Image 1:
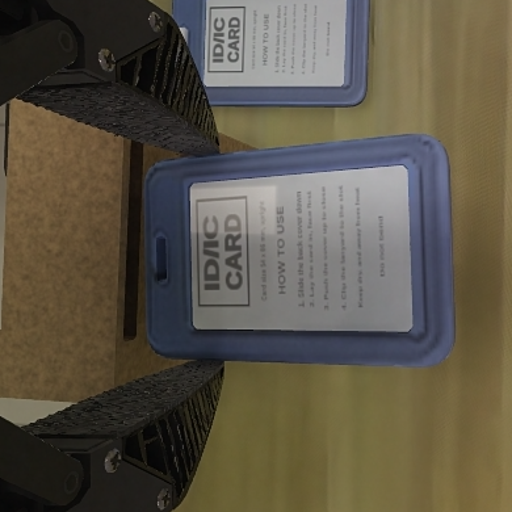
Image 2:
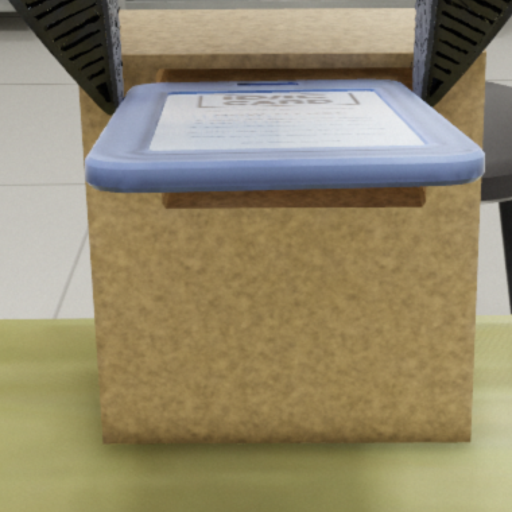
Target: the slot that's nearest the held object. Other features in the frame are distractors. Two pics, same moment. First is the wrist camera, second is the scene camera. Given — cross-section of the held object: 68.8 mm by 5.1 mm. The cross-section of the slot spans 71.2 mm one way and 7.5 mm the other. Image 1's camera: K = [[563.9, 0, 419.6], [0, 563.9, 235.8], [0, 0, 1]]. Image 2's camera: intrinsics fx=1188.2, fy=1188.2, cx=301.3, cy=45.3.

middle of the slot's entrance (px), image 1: (133, 239)
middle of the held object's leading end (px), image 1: (148, 259)
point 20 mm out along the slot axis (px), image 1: (187, 241)
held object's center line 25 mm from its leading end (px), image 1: (207, 257)
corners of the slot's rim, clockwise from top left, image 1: (130, 137), (143, 141), (136, 338), (122, 342)
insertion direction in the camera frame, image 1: [-0.99, -0.03, 0.11]
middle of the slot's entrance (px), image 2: (292, 82)
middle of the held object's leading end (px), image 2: (266, 90)
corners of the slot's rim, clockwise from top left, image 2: (155, 69), (429, 67), (428, 94), (156, 96)
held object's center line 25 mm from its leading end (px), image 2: (269, 103)
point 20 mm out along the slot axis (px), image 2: (291, 108)
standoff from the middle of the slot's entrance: 5.8 mm
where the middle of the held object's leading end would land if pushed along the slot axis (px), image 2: (266, 82)
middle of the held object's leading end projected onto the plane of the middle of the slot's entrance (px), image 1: (133, 258)

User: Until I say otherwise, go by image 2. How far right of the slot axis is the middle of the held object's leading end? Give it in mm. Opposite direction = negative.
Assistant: -6.7

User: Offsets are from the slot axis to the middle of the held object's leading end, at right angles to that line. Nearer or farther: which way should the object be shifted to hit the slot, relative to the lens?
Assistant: Nearer

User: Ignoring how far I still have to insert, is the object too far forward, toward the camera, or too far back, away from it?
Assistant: It's too far back.

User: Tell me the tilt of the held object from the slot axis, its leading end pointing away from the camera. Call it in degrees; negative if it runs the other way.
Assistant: 12.5

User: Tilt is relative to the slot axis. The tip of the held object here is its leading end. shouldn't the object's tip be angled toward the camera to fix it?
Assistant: yes

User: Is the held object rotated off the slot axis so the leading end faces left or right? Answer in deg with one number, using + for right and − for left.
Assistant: -3.1

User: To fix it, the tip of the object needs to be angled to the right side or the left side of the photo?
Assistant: It needs to be angled to the right side.

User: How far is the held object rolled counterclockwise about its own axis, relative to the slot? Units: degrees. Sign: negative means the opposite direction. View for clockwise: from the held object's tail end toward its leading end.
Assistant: -0.3

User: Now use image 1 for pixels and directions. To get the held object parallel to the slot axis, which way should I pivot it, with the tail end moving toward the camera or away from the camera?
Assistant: away

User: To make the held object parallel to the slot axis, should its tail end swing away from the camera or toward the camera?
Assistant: away
